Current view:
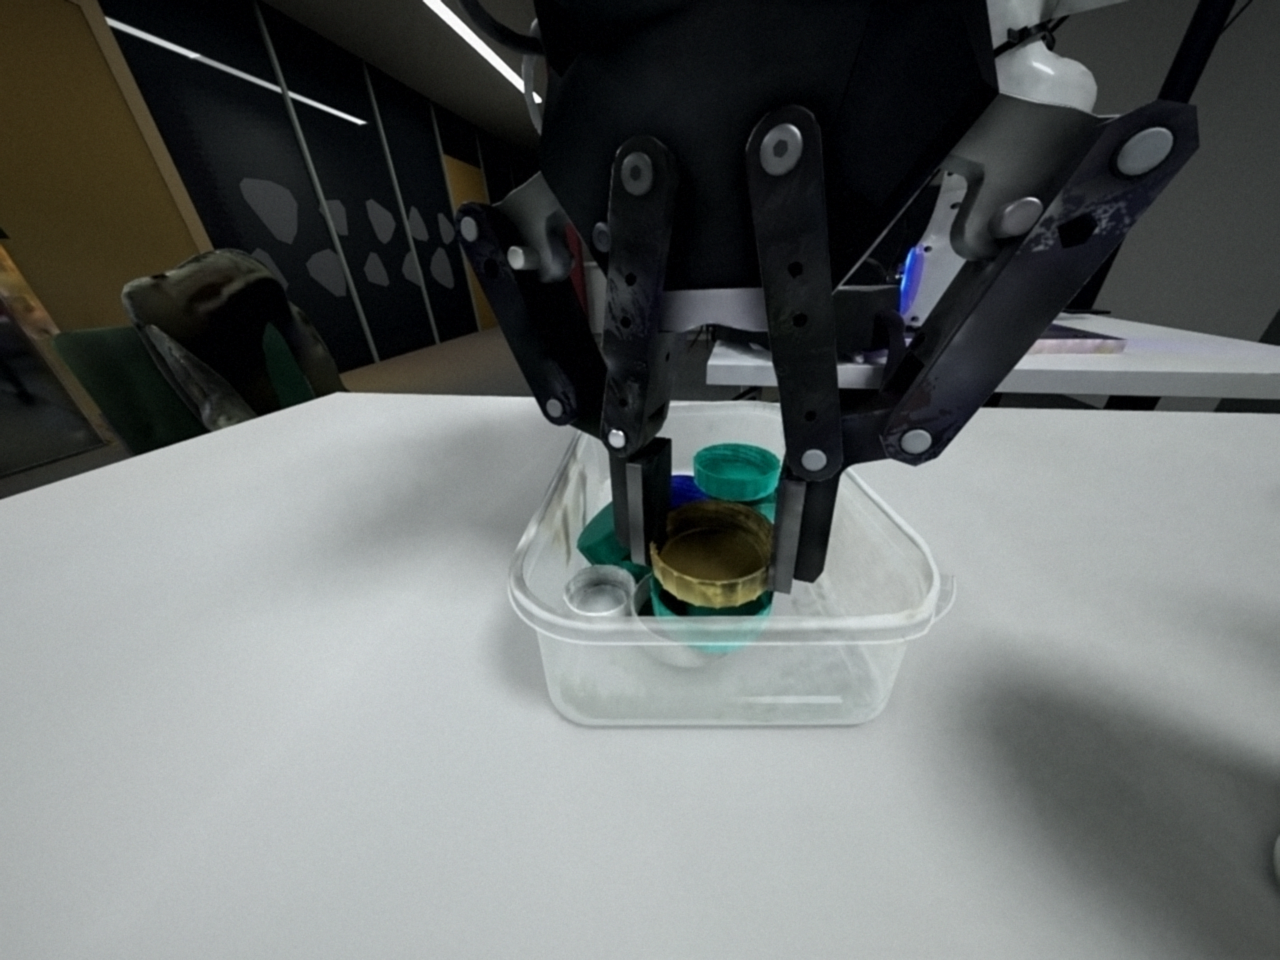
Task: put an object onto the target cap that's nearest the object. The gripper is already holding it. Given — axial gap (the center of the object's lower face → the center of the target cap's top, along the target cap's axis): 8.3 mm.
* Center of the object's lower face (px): (712, 561)
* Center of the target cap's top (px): (711, 581)
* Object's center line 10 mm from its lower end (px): (712, 538)
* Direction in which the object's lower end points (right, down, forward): [0.09, 0.85, 0.53]
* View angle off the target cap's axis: 49°
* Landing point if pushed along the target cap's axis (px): (711, 581)
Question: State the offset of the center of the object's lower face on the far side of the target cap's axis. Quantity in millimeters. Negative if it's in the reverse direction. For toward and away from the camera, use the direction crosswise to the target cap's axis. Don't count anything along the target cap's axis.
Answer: 0
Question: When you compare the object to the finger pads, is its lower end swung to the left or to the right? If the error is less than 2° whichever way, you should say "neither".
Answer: neither
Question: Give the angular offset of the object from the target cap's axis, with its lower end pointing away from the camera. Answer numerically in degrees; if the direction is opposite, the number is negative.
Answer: +5
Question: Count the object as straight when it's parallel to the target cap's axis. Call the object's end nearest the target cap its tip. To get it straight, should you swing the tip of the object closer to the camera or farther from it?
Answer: closer
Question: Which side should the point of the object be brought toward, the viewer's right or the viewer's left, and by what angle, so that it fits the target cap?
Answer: The viewer's left, 2°
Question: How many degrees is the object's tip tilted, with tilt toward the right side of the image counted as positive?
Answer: 2°
